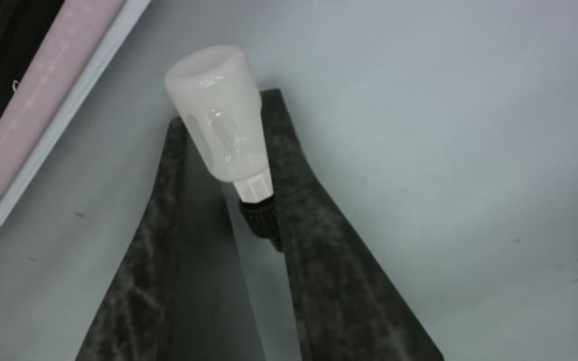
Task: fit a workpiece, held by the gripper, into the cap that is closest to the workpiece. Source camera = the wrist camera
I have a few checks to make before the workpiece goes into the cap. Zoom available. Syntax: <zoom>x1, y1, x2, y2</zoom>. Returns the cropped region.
<zoom>120, 50, 370, 300</zoom>
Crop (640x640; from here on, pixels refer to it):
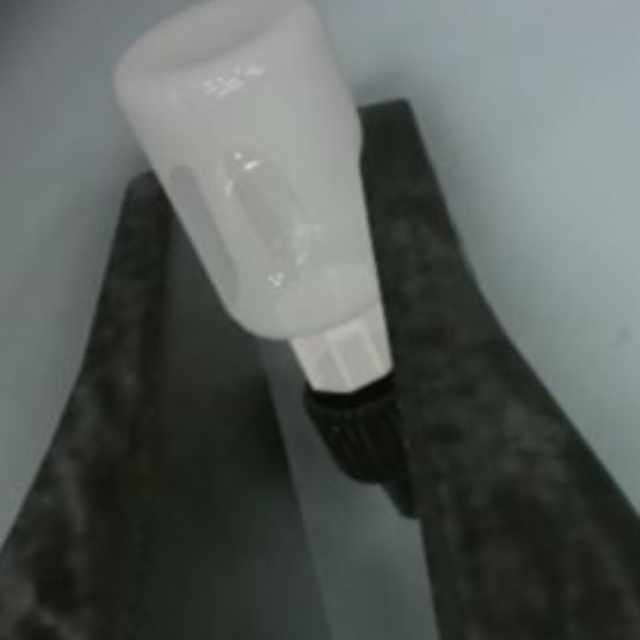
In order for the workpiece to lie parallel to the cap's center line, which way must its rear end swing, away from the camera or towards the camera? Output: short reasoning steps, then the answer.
Leading end at [353, 357]
30 mm back along its center line: [252, 133]
If it were straight, that would be at [245, 129]
The difference has a component of 5.1 px towards the camera
At about 3.64 px/mm, that's 5.1 / 3.64 = 1.4 mm
Its rear end leans asin(1.4 / 30) = 3° that way, so its leading end points away from the camera
Answer: away
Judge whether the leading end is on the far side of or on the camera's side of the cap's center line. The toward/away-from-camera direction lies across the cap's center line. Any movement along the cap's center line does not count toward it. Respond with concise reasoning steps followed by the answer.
Leading end at [353, 357], cap at [360, 372]
Gap along the axis ≈ 6.6 mm
Pushed straight in, it lands at [373, 399]
Its miss has a component of 29.8 px towards the camera
Scale that way ≈ 4.74 px/mm
Offset = 29.8 / 4.74 = 6.3 mm
Answer: camera's side
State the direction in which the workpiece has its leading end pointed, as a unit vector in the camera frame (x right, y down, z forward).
[0.29, 0.75, 0.59]
